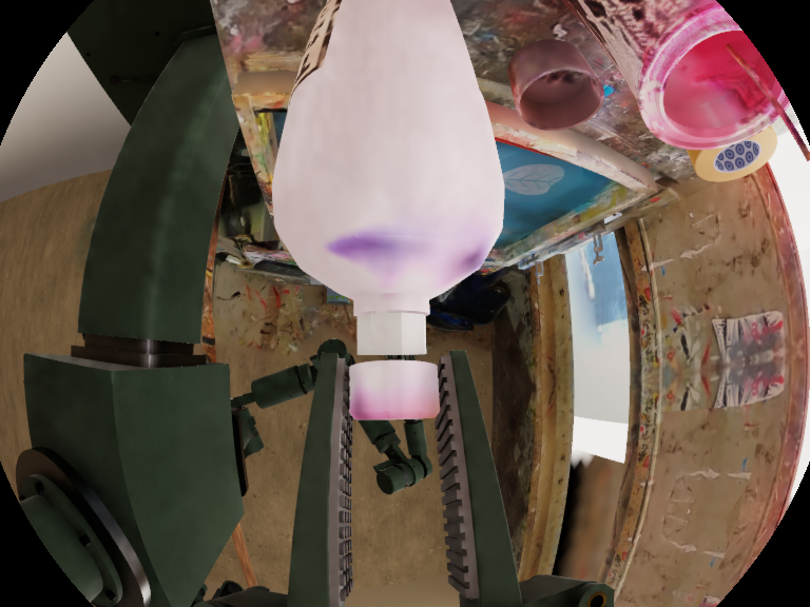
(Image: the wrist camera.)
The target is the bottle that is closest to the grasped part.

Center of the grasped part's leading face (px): x=393, y=368
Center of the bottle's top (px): x=392, y=354
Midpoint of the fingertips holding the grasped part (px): x=393, y=380
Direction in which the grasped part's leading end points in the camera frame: [-0.03, -0.92, 0.39]
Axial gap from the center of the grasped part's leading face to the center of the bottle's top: 4.5 mm
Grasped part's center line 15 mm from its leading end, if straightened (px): x=394, y=415
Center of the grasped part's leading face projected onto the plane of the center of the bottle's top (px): x=393, y=354

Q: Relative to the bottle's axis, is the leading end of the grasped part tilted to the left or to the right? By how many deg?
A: 0°

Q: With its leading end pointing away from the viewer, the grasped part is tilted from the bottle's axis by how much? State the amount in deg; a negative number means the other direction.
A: 14

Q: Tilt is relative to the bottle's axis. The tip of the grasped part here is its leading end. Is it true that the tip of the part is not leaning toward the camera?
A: Yes
